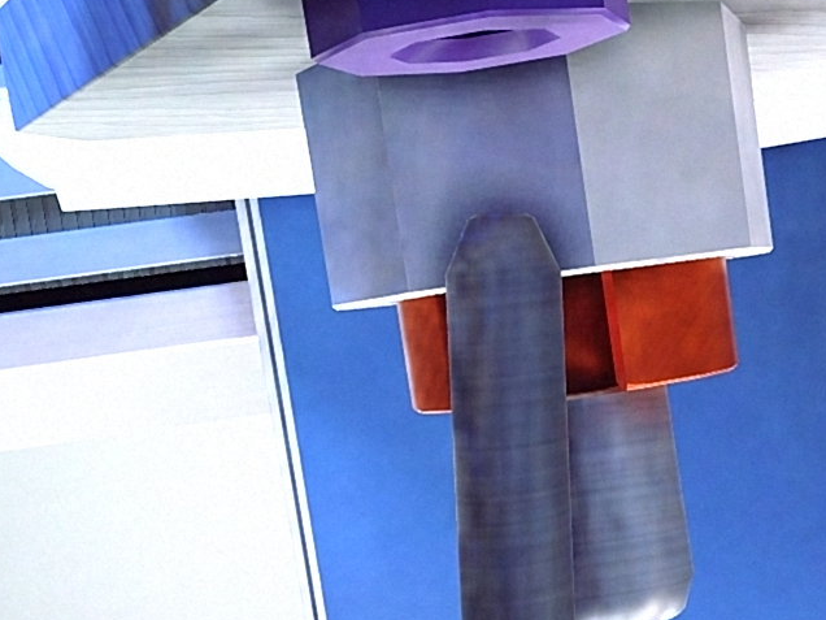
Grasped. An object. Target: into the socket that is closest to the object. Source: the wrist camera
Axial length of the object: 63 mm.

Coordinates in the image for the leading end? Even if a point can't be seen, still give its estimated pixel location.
(500, 215)
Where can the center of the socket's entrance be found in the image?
(474, 46)
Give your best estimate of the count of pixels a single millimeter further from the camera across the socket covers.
2.7
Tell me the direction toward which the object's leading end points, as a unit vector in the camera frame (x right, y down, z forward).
[-0.04, -1.00, -0.09]
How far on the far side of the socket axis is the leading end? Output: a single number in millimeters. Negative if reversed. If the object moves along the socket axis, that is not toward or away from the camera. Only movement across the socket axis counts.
-1.7
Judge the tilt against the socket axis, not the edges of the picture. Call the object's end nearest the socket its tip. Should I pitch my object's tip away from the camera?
No.
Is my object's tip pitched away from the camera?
Yes.
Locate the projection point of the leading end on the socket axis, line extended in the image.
(498, 216)
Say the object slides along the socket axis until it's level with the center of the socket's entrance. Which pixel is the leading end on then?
(475, 41)
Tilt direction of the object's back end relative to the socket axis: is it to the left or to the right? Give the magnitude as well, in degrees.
Left, 6°
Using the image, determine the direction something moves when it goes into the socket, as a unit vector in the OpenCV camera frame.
[-0.13, -0.98, -0.13]
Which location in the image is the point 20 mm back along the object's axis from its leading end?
(515, 545)
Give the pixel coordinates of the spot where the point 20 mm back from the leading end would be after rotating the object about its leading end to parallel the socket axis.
(548, 540)
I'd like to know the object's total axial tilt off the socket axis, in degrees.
6°
